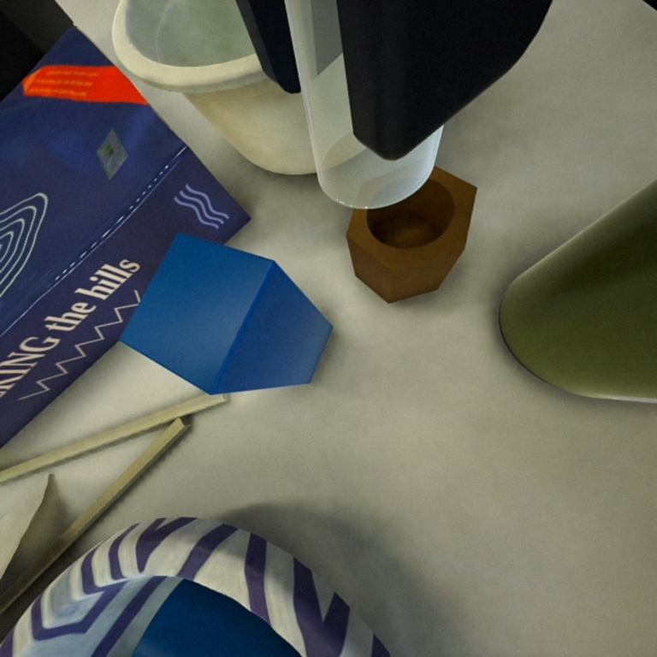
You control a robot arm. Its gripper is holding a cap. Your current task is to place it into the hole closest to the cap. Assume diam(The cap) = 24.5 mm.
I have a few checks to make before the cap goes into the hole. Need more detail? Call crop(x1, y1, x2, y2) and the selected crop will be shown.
crop(190, 80, 470, 360)
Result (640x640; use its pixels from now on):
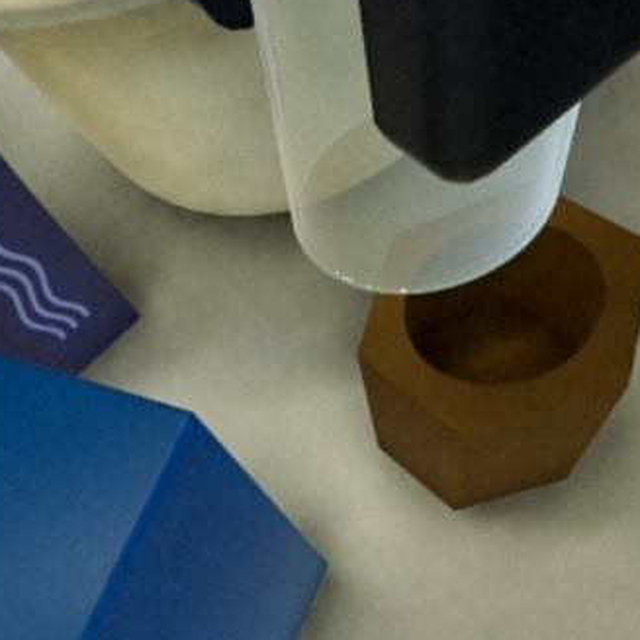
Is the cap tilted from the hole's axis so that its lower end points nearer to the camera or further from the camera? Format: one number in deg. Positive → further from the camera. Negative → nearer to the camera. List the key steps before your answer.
Lower end at (419, 188)
10 mm back along its center line: (422, 51)
If it were straight, that would be at (416, 56)
The difference has a component of 4.8 px further from the camera
At about 10.26 px/mm, that's 4.8 / 10.26 = 0.5 mm
Its back end leans asin(0.5 / 10) = 3° that way, so its lower end points nearer to the camera
Final answer: -3
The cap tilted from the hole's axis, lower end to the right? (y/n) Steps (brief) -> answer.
Lower end at (419, 188)
10 mm back along its center line: (422, 51)
If it were straight, that would be at (416, 56)
The difference has a component of 6.2 px to the right
At about 13.94 px/mm, that's 6.2 / 13.94 = 0.4 mm
Its back end leans asin(0.4 / 10) = 2° that way, so its lower end points to the left
Final answer: no
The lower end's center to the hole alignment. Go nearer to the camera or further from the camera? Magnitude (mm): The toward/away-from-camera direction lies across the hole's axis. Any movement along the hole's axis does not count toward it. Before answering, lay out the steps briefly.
Lower end at (419, 188), hole at (499, 300)
Gap along the axis ≈ 26.2 mm
Pushed straight in, it lands at (423, 364)
Its miss has a component of 61.8 px nearer to the camera
Scale that way ≈ 5.99 px/mm
Offset = 61.8 / 5.99 = 10.3 mm
Final answer: further, 10.3 mm
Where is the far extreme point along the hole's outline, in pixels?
(505, 221)
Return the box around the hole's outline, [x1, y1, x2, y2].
[403, 221, 605, 384]
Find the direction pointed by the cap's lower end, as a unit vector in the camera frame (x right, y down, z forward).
[0.18, 0.27, 0.95]
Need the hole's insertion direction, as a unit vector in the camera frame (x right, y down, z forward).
[0.23, 0.23, 0.95]
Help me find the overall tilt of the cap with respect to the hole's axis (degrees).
4°
